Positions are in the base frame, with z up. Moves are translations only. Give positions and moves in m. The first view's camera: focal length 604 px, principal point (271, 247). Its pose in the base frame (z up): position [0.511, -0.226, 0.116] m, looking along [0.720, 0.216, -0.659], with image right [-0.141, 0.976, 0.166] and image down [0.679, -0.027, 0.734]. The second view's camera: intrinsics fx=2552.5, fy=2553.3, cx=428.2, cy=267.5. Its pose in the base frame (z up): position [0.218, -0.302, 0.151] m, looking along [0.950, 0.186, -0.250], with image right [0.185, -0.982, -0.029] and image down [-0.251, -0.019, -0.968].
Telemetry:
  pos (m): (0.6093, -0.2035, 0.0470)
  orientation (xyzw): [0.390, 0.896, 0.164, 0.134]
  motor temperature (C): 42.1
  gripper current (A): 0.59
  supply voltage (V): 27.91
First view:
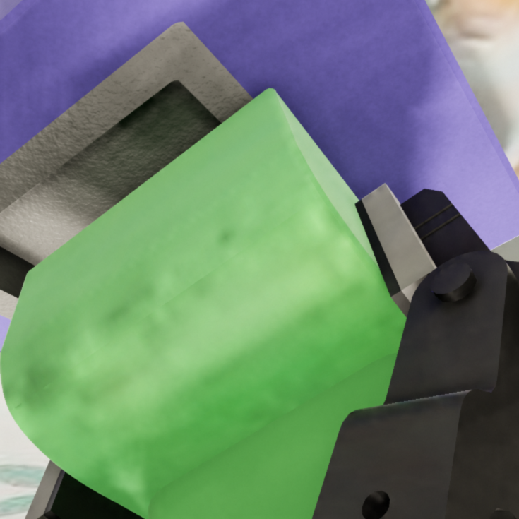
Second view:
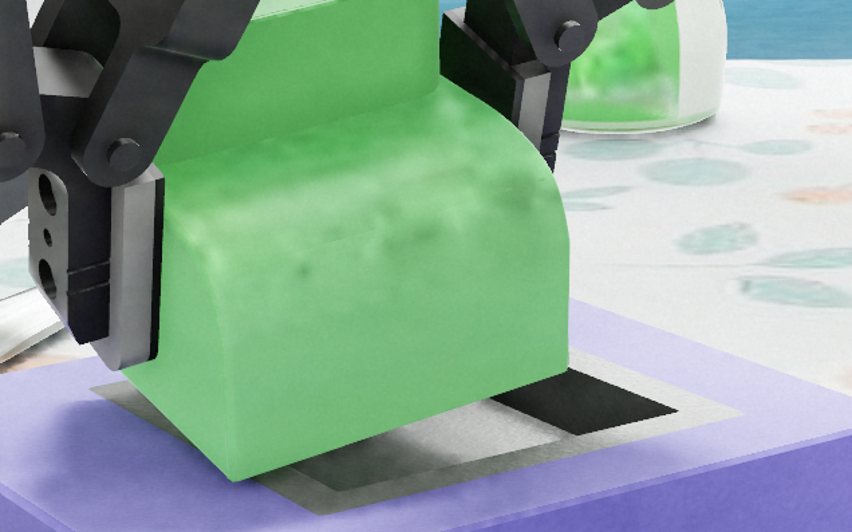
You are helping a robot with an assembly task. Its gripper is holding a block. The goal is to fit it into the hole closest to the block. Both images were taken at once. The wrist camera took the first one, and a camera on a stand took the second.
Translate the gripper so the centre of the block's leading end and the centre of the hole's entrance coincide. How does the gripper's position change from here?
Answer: (0.0026, -0.0156, -0.0103)

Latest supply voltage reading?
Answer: 27.91 V

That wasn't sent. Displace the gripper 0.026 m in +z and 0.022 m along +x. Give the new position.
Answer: (0.6313, -0.2035, 0.0730)
